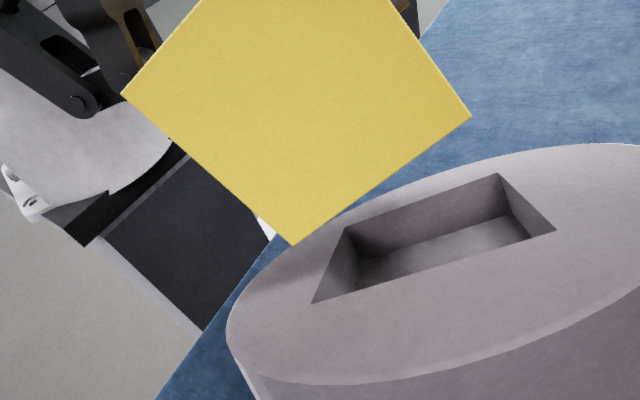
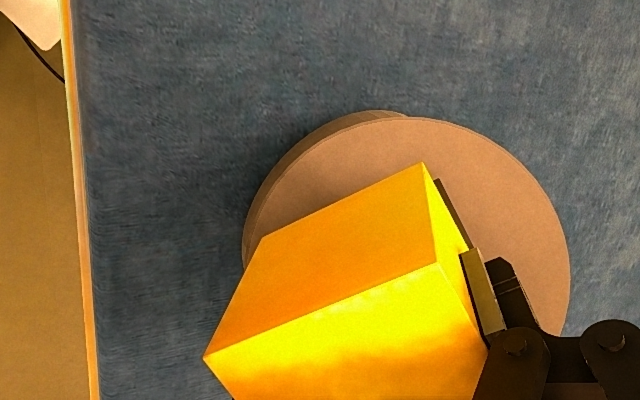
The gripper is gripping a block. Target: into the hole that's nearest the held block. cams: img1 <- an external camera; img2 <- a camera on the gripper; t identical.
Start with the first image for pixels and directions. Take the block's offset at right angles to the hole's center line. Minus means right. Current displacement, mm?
6 mm
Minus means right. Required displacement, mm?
-6 mm
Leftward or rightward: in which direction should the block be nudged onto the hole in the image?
Rightward
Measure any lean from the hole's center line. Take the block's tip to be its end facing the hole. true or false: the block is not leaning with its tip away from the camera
false
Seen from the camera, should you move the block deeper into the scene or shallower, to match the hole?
Shallower
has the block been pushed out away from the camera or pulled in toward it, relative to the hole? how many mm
pushed out away from the camera, 15 mm
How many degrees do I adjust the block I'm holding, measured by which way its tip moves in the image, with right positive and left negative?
-17.0°
